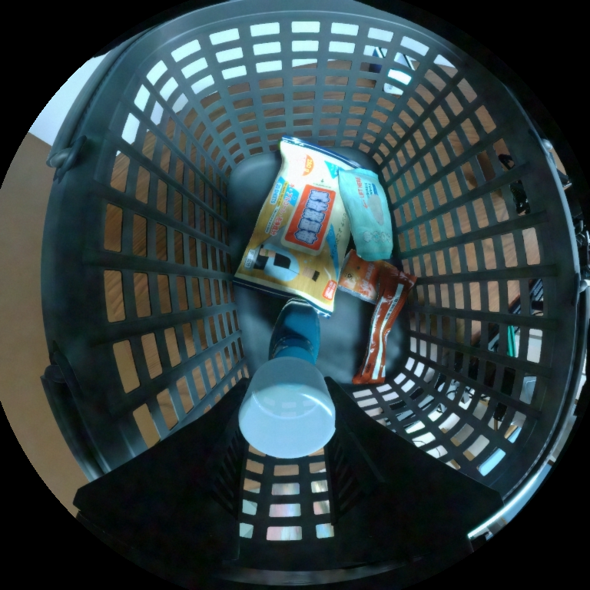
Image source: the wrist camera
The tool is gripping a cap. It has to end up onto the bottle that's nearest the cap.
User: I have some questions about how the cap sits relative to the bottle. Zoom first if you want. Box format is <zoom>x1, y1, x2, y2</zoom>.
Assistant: <zoom>220, 310, 360, 450</zoom>
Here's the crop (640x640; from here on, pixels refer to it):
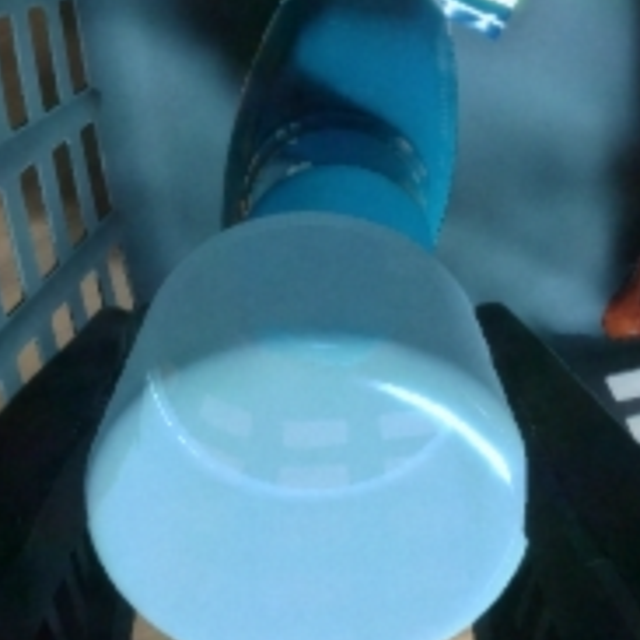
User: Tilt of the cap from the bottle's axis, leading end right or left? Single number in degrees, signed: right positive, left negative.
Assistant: -1
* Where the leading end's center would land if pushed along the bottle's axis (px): x=318, y=247
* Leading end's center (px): x=311, y=366
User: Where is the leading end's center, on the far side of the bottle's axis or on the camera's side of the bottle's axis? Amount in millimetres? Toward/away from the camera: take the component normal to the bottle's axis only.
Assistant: 2 mm to the camera's side
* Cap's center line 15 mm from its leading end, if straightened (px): x=306, y=444
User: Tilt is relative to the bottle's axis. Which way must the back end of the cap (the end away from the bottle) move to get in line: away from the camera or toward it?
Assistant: Toward it
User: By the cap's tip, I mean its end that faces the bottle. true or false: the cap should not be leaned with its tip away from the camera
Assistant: false
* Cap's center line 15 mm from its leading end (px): x=310, y=449
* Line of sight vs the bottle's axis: 20°
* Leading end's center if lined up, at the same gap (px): x=335, y=383
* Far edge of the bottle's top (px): x=333, y=348
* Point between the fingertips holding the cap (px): x=310, y=377
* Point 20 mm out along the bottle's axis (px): x=336, y=321
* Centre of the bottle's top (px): x=336, y=260
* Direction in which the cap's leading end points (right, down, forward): [-0.02, -0.05, 1.00]
